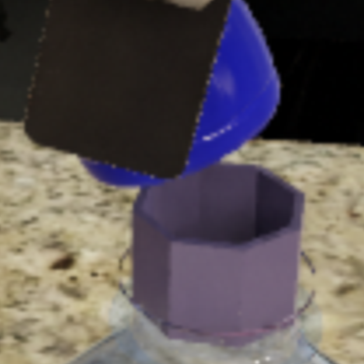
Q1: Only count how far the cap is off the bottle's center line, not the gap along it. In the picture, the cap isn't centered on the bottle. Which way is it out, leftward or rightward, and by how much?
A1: Leftward, 5 mm
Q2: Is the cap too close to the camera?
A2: No.
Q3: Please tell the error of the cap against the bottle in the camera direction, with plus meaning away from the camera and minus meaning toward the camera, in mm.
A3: +2 mm
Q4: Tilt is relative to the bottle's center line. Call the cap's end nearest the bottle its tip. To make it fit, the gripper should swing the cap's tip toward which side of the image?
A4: Left
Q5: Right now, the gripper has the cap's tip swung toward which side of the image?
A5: Right
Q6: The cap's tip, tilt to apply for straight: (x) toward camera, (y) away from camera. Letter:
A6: y
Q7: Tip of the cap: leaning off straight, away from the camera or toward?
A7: Toward
